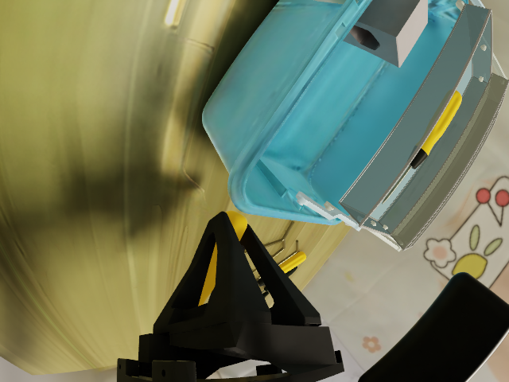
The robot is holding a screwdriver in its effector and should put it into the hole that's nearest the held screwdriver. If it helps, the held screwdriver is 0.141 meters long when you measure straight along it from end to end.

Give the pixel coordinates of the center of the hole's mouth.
(364, 37)
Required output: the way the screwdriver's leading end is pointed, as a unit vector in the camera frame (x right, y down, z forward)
[0.46, -0.88, 0.13]
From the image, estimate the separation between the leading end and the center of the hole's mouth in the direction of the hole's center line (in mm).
139
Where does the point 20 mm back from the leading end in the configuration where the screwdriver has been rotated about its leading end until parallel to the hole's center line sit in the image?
(223, 235)
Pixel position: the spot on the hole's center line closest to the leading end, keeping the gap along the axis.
(243, 209)
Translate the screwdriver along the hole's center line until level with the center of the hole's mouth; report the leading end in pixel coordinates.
(367, 32)
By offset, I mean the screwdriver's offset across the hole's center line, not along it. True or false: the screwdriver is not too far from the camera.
True
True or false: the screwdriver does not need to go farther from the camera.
False
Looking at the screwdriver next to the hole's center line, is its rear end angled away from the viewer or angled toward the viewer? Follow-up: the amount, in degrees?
26° toward
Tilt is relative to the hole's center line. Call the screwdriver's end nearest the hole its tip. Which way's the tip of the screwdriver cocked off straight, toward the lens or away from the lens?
Away
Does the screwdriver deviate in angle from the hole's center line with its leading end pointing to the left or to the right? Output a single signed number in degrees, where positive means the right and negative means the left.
-8
